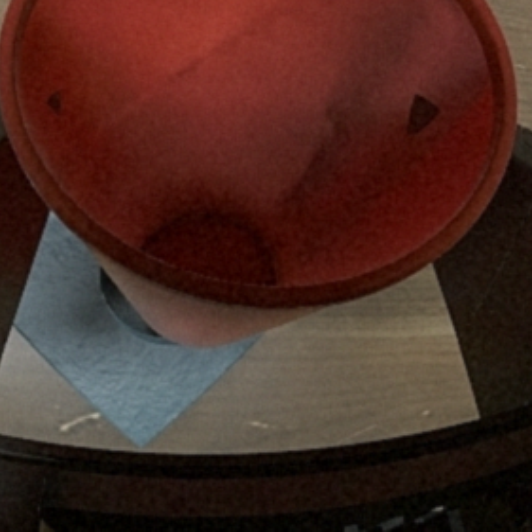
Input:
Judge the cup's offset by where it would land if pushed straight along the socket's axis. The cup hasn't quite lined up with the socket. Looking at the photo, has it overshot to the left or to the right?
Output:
It has overshot to the right.
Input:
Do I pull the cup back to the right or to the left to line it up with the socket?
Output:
left
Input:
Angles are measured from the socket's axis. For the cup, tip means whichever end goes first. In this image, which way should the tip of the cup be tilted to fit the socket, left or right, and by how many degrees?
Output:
Left, 6 degrees
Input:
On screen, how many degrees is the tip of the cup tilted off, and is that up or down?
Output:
16°, down
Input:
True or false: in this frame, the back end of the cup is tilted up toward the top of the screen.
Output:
True
